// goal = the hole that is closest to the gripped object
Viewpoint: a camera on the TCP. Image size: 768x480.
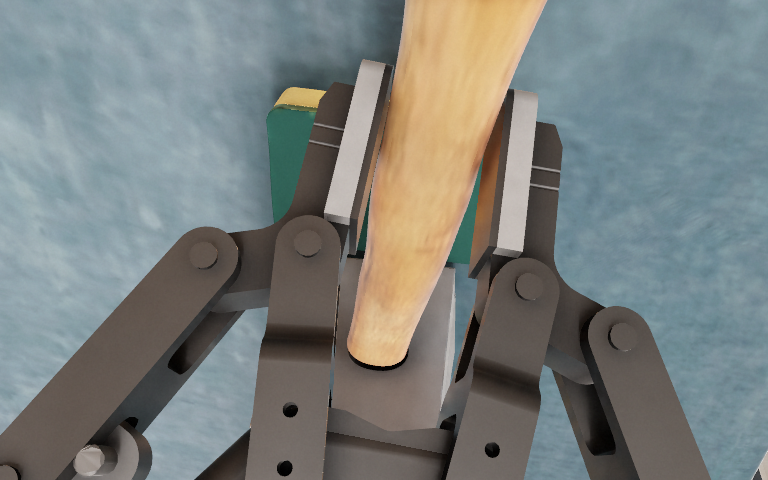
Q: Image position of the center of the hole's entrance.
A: (378, 348)

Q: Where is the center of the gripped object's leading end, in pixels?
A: (376, 345)

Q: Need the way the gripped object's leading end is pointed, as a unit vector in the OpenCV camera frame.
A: [-0.08, 0.41, 0.91]

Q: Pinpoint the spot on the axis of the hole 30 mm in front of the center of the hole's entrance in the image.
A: (371, 329)

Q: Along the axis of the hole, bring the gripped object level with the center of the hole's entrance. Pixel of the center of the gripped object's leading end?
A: (377, 348)

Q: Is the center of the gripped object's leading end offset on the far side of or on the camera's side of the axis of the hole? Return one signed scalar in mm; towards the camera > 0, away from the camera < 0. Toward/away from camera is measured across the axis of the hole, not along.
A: 0

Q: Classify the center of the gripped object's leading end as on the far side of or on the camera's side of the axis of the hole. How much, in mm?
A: 0 mm

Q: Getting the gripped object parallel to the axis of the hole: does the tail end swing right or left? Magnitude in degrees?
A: 8° left

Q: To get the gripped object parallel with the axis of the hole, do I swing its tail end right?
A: no

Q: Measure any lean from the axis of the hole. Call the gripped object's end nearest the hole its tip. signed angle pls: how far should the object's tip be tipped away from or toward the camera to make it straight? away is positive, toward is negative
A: -5°

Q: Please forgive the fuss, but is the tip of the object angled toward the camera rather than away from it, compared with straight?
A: No
